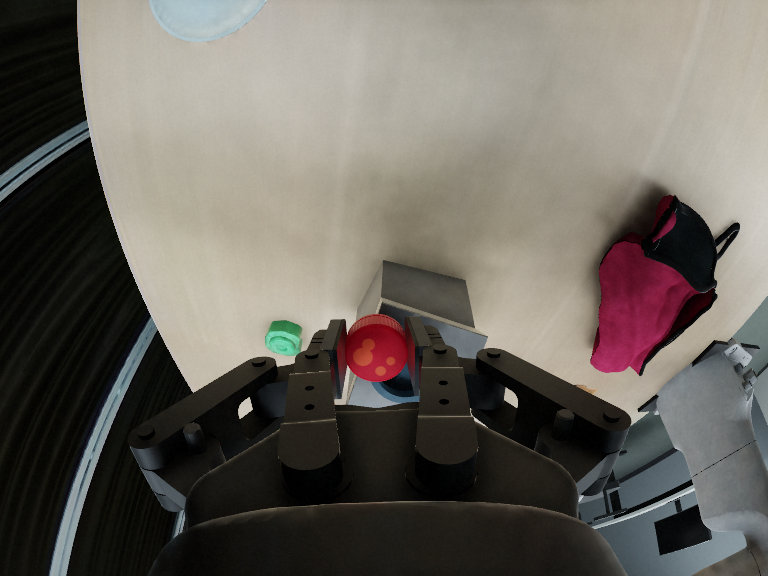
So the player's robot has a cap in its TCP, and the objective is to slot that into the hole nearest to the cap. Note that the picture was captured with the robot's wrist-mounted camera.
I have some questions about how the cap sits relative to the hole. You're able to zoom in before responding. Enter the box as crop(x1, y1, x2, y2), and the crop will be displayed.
crop(250, 170, 480, 400)
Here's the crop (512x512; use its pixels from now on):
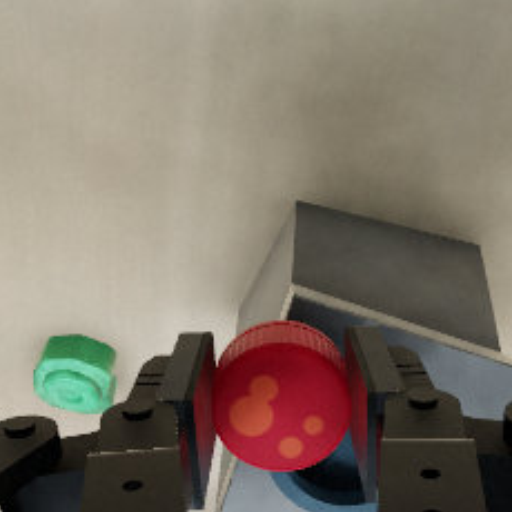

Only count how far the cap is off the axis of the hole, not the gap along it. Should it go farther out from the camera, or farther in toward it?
Farther out from the camera, 18.0 mm.

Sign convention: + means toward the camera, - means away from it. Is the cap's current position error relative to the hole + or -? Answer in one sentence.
The error is +.

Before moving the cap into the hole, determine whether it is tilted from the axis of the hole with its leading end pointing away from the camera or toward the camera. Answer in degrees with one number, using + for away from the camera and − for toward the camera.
-9

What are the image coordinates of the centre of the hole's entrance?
(349, 441)

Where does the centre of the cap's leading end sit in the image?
(281, 383)

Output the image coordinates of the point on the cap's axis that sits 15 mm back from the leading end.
(282, 410)

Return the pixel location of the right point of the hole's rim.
(417, 426)

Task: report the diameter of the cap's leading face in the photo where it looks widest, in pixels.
133 px

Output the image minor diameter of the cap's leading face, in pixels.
123 px

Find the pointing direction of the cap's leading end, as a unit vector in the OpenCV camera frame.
[-0.04, -0.21, 0.98]

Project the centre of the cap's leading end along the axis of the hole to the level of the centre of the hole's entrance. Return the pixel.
(281, 378)

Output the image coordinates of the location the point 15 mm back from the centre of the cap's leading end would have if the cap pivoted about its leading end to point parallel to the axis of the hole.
(281, 399)

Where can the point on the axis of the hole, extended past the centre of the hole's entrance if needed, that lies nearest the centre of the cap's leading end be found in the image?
(351, 447)

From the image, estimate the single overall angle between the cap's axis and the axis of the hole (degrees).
9 degrees
